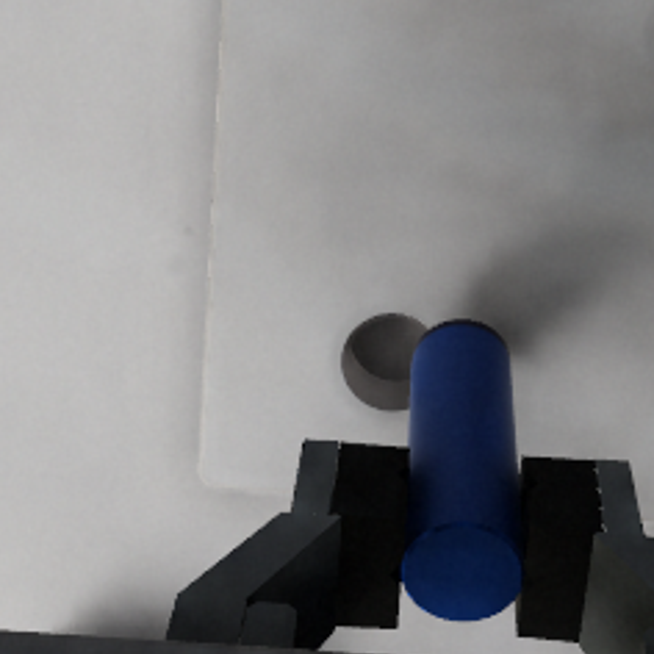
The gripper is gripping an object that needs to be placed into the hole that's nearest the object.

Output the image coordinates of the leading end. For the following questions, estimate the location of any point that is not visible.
x=461, y=360

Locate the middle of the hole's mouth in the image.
x=392, y=362

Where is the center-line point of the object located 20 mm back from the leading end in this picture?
x=461, y=436

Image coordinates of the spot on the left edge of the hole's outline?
x=341, y=358

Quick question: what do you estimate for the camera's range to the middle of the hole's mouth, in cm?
23.3 cm

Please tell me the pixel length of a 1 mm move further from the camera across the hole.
5.8

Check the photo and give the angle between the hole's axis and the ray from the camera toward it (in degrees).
20

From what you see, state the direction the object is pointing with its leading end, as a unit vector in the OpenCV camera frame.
[0.01, -0.35, 0.94]

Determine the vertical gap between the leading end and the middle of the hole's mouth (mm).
8

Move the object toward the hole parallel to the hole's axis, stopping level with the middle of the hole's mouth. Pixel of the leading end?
x=461, y=342

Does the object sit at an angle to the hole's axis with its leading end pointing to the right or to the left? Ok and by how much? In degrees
1° left

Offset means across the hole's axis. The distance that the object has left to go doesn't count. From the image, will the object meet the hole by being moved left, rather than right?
Yes

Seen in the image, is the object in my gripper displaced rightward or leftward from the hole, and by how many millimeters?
Rightward, 11 mm

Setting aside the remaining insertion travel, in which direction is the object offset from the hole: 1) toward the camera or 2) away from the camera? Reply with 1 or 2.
1

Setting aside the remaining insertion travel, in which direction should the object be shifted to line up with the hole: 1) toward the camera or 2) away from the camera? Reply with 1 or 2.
2

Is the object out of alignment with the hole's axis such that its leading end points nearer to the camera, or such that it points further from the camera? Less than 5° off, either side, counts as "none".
nearer

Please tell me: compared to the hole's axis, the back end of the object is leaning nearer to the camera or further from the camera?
further

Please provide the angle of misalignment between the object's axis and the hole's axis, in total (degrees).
13
